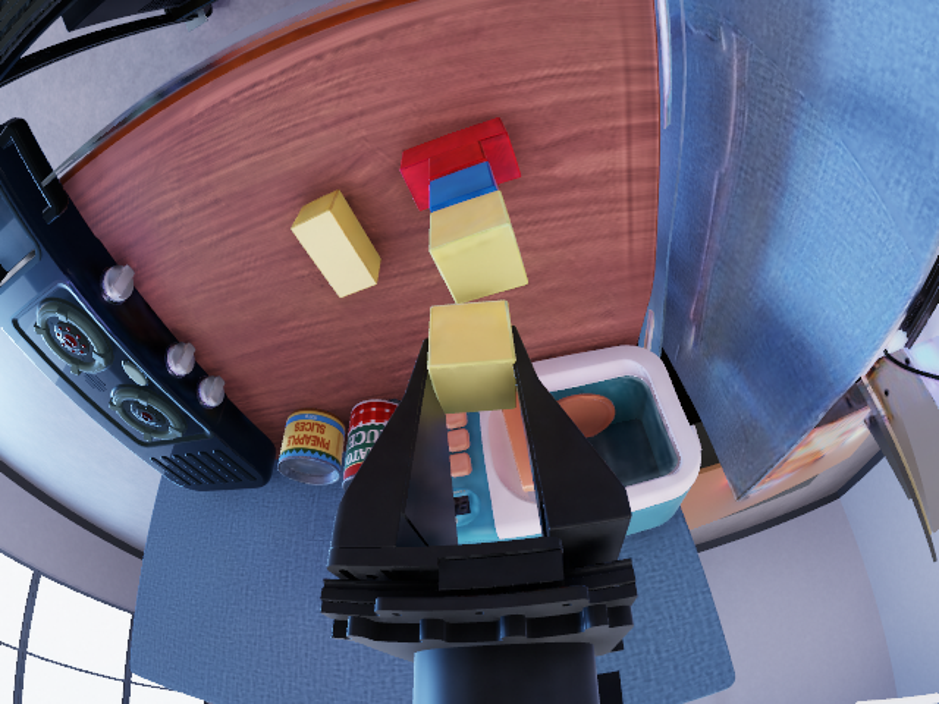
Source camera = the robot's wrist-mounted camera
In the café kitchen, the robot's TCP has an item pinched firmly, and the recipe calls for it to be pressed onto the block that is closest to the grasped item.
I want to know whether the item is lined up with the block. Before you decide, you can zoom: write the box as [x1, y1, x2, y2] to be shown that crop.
[330, 160, 610, 440]
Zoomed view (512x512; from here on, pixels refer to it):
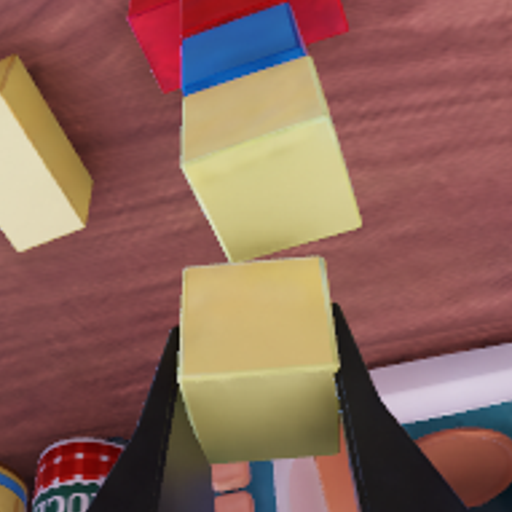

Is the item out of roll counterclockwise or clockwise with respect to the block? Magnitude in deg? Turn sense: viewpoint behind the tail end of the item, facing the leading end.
14° clockwise

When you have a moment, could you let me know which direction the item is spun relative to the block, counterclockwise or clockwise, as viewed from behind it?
Clockwise

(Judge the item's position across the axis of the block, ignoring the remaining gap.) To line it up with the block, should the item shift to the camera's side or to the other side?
the camera's side

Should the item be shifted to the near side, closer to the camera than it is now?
Yes

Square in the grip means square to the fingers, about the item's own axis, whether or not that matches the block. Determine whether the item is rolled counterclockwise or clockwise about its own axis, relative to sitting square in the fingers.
Clockwise

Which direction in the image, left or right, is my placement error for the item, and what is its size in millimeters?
Left, 6 mm

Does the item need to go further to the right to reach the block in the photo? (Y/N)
Y

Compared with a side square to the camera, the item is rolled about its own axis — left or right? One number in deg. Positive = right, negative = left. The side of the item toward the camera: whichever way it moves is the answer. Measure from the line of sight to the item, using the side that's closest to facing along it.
-3

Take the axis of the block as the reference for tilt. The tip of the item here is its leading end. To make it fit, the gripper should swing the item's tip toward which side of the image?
Left

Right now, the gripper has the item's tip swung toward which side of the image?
Right

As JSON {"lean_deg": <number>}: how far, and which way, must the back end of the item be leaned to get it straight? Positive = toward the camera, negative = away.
{"lean_deg": 2}

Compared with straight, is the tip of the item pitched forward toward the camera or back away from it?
The tip is pitched forward toward the camera.

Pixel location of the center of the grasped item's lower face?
x=259, y=309

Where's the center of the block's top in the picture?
x=276, y=196

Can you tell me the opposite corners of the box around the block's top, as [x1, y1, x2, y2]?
[177, 114, 366, 268]

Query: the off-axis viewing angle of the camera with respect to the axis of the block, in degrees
36

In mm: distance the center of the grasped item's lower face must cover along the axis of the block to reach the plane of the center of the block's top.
9 mm

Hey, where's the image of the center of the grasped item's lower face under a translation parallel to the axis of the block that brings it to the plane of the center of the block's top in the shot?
x=256, y=283

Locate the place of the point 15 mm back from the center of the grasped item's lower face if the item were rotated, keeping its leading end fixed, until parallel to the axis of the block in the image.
x=264, y=361

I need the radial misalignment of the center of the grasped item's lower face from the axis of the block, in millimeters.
24
